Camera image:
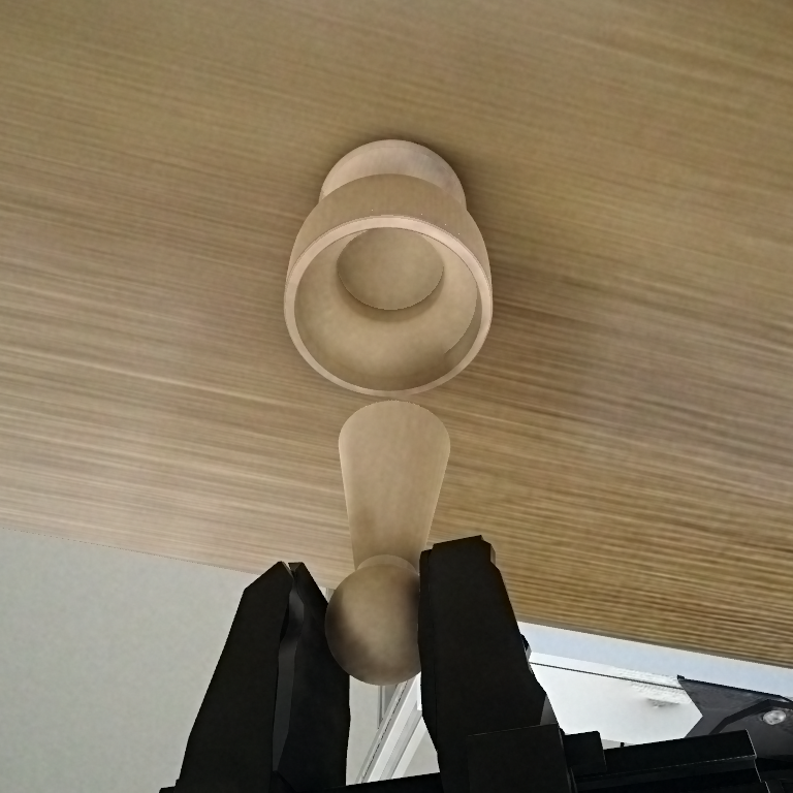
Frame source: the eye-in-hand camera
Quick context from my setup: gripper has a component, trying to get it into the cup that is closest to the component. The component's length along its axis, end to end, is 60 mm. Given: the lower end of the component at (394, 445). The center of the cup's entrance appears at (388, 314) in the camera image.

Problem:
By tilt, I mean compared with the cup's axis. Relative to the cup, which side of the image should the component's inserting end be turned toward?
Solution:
Left

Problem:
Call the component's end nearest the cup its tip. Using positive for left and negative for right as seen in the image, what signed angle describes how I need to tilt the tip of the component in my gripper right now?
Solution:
2°

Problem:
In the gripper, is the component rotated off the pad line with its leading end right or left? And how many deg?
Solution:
Right, 1 degree

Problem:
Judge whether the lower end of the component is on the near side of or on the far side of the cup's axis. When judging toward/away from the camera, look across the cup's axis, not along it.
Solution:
Far side

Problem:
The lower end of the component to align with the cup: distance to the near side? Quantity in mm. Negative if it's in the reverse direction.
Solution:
22.1

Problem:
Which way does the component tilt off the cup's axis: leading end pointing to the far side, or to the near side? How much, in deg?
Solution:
Far side, 2 degrees

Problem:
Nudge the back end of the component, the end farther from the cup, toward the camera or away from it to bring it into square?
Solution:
Away from it
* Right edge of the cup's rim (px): (481, 316)
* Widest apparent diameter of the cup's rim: 187 px
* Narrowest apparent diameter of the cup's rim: 162 px
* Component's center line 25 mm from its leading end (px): (389, 523)
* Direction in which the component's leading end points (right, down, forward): [0.03, -0.56, 0.82]
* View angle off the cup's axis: 30 degrees
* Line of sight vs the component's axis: 38 degrees
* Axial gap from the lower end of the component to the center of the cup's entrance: 19.9 mm
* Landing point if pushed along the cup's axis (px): (395, 392)
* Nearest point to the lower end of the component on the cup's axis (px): (386, 363)
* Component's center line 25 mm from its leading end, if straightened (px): (393, 526)
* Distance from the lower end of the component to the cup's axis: 22.2 mm
